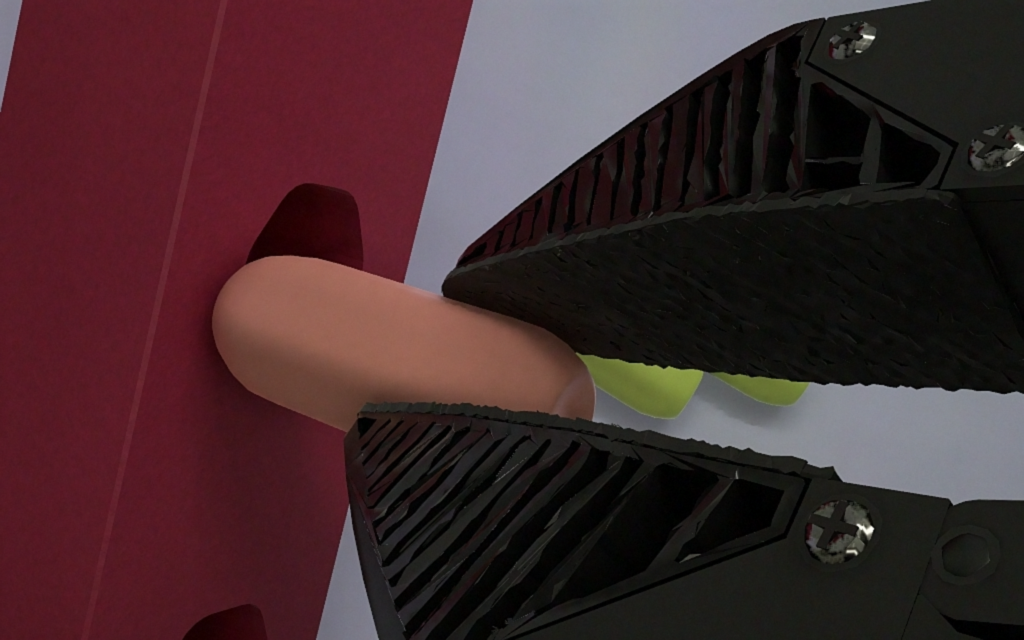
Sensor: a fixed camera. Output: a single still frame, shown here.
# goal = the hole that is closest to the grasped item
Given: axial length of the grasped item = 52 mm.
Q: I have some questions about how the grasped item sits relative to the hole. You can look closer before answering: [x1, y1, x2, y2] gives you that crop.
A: [0, 20, 620, 640]
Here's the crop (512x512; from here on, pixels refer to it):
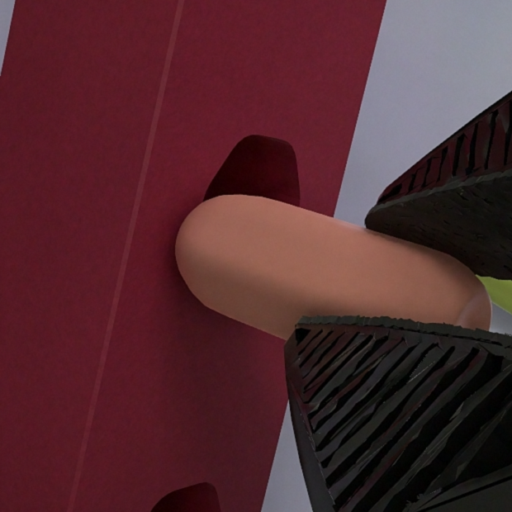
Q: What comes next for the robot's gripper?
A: Shift the grasped item 8.7 mm toward the top of the picture and 10.9 mm away from the viewer. Then push it straight in.
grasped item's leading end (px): [203, 240]
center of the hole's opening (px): [254, 204]
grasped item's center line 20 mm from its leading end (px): [294, 272]
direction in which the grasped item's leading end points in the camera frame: [-0.83, -0.26, 0.49]
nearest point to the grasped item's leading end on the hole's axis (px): [259, 206]
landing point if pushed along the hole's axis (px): [198, 238]
